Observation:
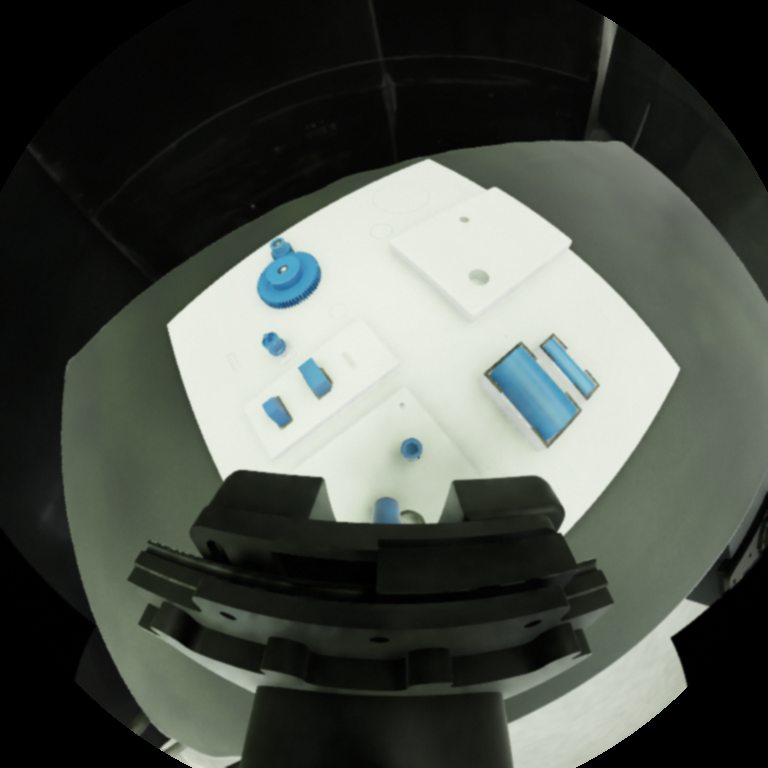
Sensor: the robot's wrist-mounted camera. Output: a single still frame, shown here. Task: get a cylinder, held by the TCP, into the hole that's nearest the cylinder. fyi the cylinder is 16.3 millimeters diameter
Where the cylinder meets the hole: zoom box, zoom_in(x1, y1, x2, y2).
zoom_in(340, 440, 470, 570)
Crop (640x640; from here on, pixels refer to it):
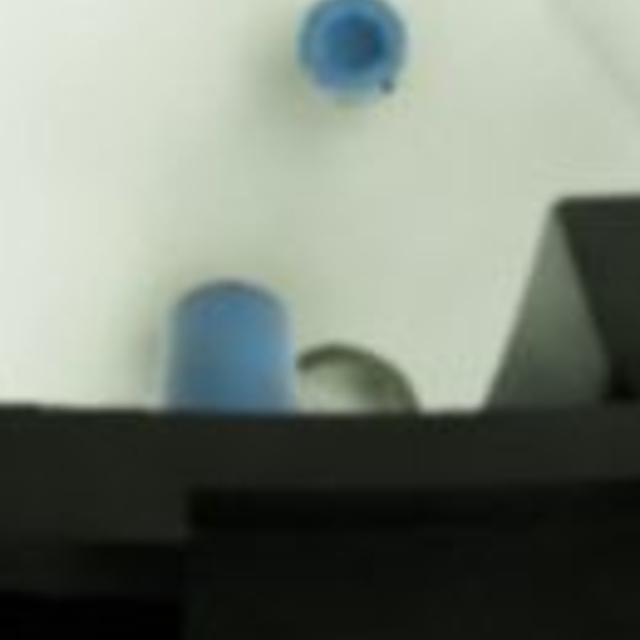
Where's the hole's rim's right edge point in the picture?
[404, 425]
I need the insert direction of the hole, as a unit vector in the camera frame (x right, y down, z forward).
[0.12, 0.32, 0.94]
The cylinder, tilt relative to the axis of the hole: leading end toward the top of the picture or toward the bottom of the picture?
up
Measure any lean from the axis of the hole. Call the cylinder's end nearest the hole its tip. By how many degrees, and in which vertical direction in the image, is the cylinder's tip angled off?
28° up
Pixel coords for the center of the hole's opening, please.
[337, 426]
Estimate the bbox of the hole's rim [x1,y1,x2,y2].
[270, 363, 403, 489]
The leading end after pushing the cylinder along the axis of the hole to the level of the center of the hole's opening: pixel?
[235, 328]
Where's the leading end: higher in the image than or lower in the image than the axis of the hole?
higher
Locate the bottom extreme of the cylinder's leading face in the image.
[229, 385]
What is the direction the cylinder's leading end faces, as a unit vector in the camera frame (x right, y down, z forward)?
[0.02, -0.16, 0.99]
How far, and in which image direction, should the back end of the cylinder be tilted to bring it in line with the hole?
5° to the left
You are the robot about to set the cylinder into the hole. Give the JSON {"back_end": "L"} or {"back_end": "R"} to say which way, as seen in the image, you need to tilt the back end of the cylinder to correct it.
{"back_end": "L"}
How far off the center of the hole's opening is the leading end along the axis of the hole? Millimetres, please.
Can't tell exactly when looking along the axis: roughly 3 to 23 mm. A side view would settle it.
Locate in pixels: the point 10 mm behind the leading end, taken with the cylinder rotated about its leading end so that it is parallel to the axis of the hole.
[219, 340]
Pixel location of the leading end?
[229, 333]
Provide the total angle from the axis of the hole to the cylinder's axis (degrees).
28
